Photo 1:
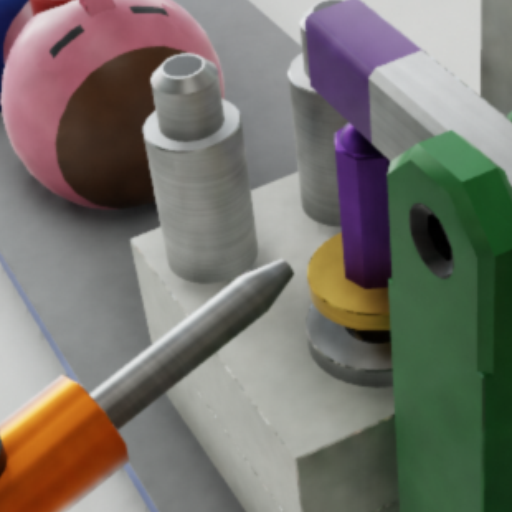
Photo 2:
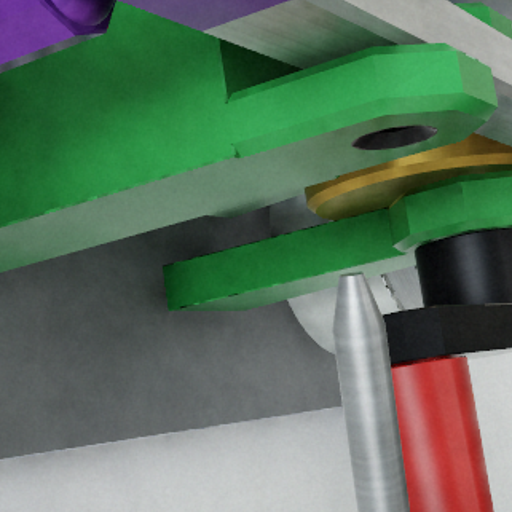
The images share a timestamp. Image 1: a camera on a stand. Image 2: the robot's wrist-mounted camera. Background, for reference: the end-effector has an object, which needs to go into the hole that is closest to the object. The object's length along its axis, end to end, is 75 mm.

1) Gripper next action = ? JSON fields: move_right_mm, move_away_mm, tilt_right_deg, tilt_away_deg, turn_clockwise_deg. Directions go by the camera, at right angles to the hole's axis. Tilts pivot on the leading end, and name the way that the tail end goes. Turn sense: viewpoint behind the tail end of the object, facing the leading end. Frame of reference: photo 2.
{"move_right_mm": 7.5, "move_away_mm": 6.8, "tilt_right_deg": 2, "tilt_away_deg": -15, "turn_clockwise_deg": 0}
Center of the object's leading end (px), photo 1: x=286, y=267
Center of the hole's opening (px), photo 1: x=431, y=241
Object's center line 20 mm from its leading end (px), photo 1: x=173, y=356
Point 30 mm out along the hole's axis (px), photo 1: x=224, y=327
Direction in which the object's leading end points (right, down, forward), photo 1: [0.77, -0.59, 0.25]
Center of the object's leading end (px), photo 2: x=351, y=274
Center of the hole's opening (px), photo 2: x=394, y=137
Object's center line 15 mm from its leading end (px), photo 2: x=369, y=404
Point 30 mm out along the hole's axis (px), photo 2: x=435, y=384
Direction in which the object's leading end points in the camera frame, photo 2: [-0.13, -0.99, -0.10]
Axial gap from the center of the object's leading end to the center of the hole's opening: 16 mm
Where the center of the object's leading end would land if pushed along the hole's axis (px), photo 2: x=329, y=133
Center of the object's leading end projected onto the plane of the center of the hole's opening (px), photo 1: x=393, y=223
